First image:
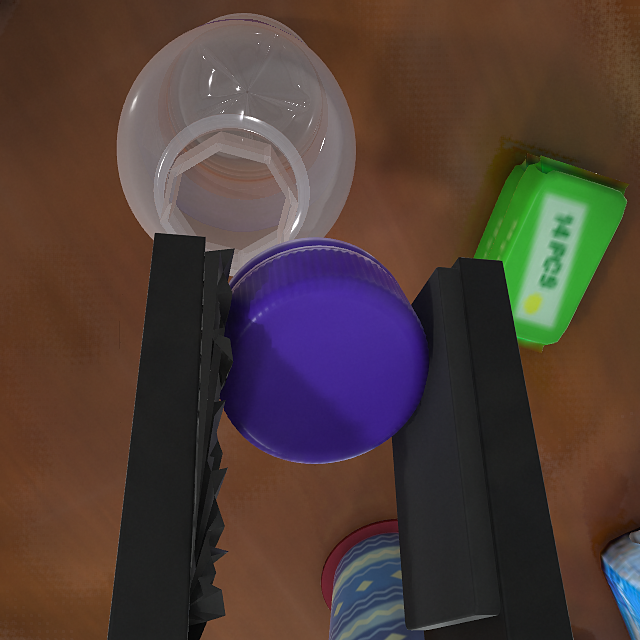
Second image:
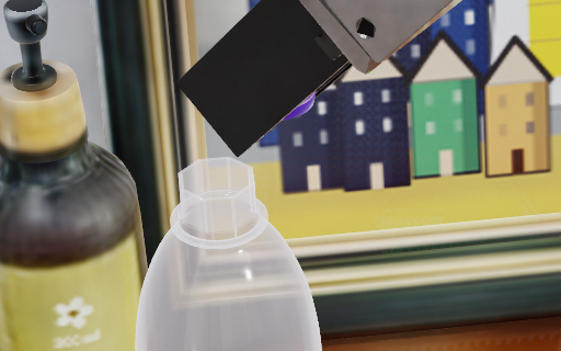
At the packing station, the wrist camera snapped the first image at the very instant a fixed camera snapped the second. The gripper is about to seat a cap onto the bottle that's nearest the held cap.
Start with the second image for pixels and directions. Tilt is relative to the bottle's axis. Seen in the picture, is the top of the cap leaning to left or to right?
right
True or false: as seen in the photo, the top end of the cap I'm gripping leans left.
False
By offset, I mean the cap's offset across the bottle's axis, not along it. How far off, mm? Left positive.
-16.6 mm
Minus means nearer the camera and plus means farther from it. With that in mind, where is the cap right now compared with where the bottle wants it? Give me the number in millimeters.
+6.1 mm
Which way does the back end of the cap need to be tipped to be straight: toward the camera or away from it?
The back end needs to be tipped toward the camera.
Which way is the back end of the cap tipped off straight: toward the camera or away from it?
The back end is tipped away from the camera.
